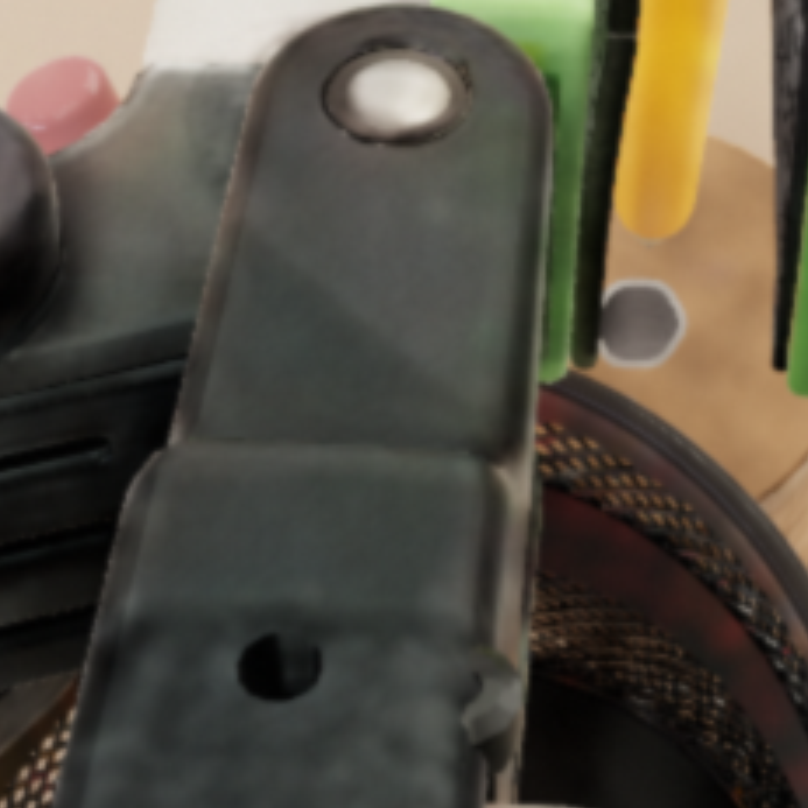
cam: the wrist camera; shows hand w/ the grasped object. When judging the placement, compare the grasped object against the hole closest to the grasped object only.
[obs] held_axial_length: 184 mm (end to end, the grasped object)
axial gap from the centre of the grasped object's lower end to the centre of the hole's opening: 3 mm

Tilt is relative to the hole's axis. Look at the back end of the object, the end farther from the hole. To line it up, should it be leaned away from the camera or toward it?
Away

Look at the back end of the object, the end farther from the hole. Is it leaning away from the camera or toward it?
Toward it
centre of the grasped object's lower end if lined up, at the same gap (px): [636, 311]
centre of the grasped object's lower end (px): [649, 244]
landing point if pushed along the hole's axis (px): [650, 256]

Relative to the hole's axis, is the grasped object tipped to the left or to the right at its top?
right

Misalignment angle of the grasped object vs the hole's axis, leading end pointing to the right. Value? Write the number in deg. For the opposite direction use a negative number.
-2

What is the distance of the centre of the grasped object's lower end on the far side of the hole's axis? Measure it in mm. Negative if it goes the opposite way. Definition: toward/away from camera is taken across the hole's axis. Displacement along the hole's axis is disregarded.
7
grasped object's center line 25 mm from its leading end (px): [656, 182]
